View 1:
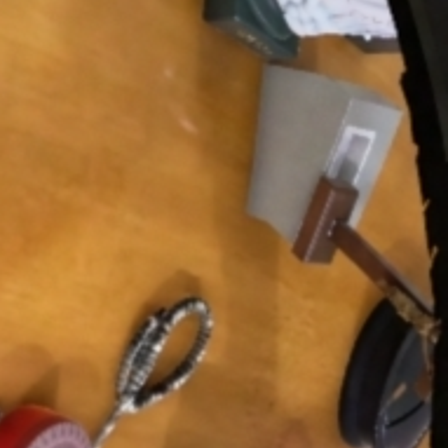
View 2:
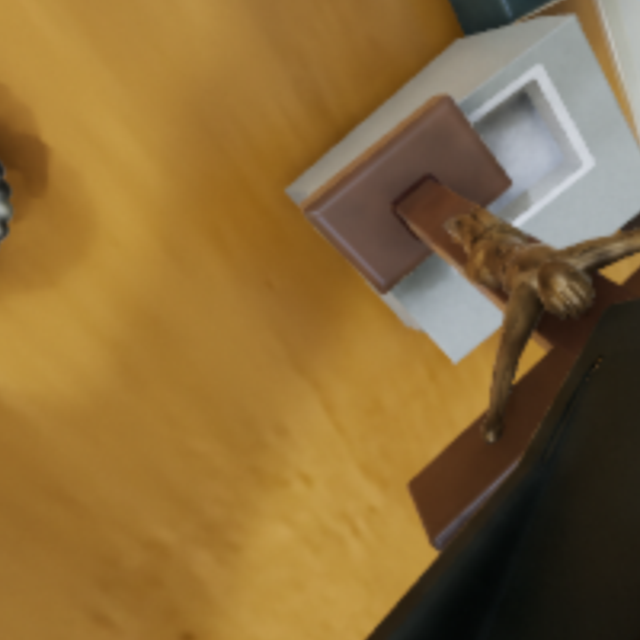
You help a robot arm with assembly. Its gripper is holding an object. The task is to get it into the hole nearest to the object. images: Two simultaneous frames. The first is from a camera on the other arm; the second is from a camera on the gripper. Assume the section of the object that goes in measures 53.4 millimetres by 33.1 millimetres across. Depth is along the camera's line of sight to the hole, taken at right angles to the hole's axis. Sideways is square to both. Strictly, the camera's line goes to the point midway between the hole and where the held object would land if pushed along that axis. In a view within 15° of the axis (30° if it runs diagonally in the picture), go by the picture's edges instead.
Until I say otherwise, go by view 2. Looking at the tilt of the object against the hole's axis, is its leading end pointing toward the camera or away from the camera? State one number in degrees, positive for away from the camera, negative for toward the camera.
2.8

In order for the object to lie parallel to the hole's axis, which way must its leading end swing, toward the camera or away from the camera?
toward

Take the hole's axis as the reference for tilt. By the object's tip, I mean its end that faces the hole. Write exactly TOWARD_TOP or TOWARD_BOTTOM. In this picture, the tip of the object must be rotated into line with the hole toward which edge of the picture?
TOWARD_TOP

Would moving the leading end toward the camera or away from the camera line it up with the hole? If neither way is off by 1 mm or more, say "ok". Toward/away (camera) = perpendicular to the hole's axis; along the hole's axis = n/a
away

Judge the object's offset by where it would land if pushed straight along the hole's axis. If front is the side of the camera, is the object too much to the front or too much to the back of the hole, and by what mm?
Too much to the front, 24.1 mm.

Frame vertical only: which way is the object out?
Toward the bottom
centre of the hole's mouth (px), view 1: (343, 174)
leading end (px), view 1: (319, 216)
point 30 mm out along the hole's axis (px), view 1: (373, 201)
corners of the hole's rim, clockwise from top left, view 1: (346, 131), (371, 137), (339, 215), (313, 211)
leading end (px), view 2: (405, 191)
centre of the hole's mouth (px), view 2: (497, 172)
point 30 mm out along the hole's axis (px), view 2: (533, 189)
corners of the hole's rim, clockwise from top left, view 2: (398, 179), (534, 76), (584, 165), (462, 262)
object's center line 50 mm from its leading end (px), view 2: (450, 218)
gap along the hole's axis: 3.5 mm
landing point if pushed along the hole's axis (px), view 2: (402, 189)
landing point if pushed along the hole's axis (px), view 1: (315, 212)

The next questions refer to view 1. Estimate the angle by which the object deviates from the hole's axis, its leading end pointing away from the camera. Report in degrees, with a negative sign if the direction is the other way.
3.9

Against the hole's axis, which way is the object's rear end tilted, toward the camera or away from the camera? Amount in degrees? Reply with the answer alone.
toward, 3.9°
